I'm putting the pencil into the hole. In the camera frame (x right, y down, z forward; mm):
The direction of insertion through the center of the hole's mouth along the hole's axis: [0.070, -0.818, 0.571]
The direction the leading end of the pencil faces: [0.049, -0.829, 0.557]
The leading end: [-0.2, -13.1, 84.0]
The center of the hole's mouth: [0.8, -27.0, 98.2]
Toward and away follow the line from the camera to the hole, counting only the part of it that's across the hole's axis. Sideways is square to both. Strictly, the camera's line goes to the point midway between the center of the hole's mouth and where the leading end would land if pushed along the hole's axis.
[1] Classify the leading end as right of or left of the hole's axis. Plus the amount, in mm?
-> 0.2 mm right

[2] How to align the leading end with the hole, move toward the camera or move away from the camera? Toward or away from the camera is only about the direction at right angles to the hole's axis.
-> away

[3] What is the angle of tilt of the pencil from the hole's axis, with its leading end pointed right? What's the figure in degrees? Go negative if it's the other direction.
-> -1.2

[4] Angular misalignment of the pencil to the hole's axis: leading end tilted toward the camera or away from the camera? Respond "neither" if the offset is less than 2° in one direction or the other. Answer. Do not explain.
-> neither
